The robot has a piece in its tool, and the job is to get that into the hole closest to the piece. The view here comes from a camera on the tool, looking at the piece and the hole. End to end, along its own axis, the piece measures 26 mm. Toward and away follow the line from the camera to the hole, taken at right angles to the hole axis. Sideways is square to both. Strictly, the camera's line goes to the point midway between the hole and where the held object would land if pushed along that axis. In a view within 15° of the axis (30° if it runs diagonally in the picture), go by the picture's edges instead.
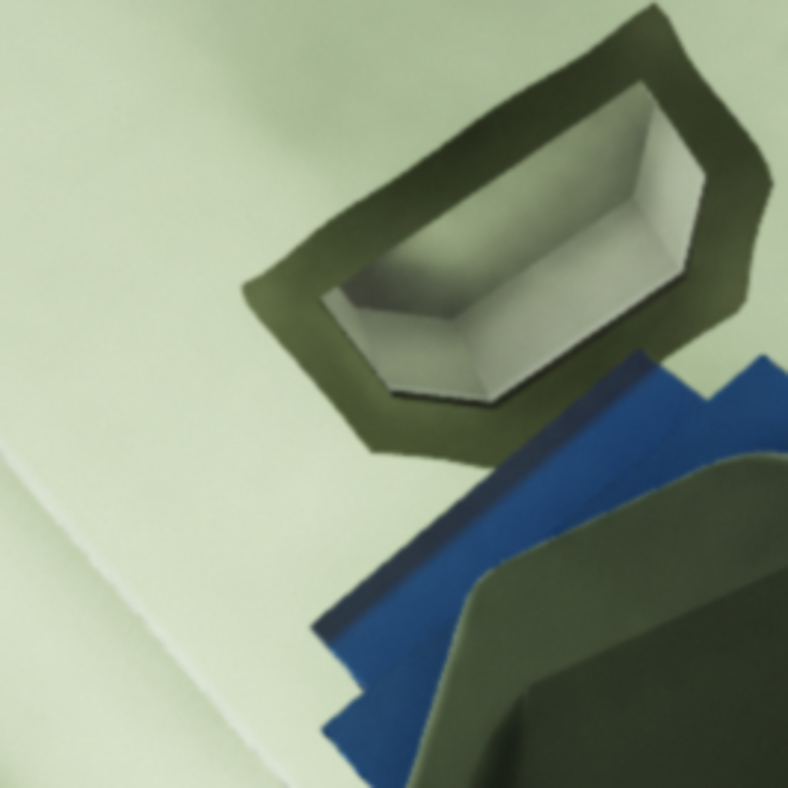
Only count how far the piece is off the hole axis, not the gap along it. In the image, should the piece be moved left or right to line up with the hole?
Right

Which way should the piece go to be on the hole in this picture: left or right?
right

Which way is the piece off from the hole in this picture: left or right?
left

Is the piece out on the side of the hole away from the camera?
No

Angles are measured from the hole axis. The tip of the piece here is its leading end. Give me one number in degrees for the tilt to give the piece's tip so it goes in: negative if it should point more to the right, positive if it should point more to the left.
-11°

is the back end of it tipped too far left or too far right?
right

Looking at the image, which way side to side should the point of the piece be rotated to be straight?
Right
